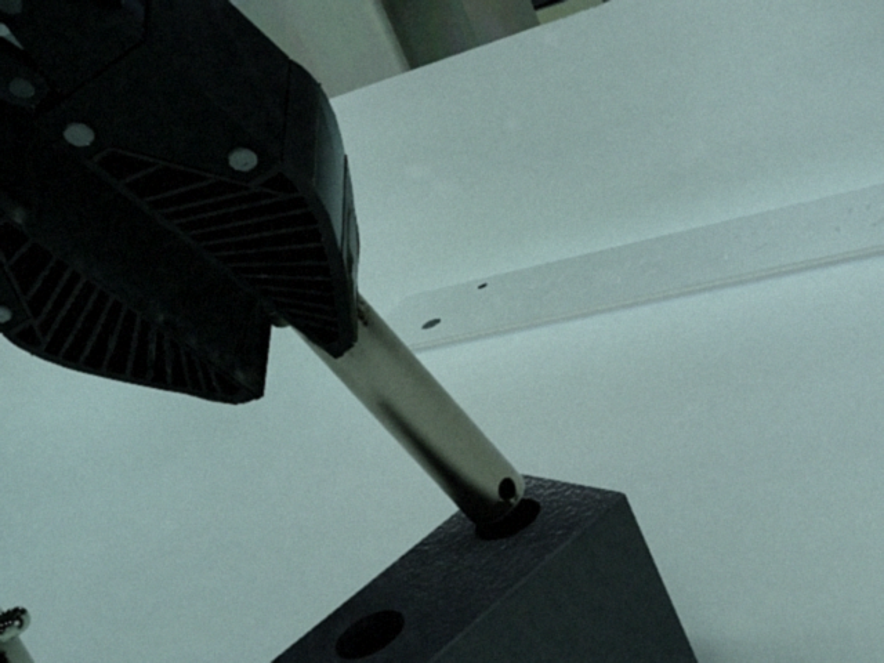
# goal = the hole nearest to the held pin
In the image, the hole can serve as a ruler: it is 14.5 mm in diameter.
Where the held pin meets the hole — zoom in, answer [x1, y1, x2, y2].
[290, 230, 670, 610]
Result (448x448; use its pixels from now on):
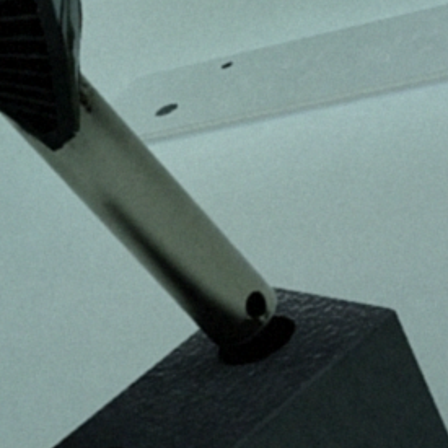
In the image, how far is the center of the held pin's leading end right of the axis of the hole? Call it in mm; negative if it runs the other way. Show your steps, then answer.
Bottom at (246, 318), hole at (256, 340)
Gap along the axis ≈ 4.6 mm
Pushed straight in, it lands at (256, 340)
Its miss has a component of 0.2 px left
Scale that way ≈ 5.81 px/mm
Offset = 0.2 / 5.81 = 0.0 mm
Final answer: 0.0
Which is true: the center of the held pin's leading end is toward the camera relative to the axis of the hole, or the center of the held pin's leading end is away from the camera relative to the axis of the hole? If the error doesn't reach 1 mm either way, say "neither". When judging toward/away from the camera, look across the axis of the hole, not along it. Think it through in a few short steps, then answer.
Bottom at (246, 318), hole at (256, 340)
Gap along the axis ≈ 4.6 mm
Pushed straight in, it lands at (256, 340)
Its miss has a component of 0.1 px toward the camera
Scale that way ≈ 2.62 px/mm
Offset = 0.1 / 2.62 = 0.0 mm
Final answer: neither
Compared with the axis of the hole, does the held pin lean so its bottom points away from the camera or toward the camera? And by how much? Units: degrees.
Away, 7 degrees
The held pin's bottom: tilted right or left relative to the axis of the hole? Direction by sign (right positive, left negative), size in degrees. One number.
15
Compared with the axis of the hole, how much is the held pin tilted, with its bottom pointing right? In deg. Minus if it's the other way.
15
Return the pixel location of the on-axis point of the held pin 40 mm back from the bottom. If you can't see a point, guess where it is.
(102, 161)
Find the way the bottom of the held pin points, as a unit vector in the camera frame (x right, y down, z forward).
[0.59, 0.69, 0.42]
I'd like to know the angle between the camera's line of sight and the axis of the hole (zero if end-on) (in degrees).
63 degrees
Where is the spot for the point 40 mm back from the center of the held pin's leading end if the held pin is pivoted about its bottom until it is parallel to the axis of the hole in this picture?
(151, 117)
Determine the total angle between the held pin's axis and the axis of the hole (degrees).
16 degrees
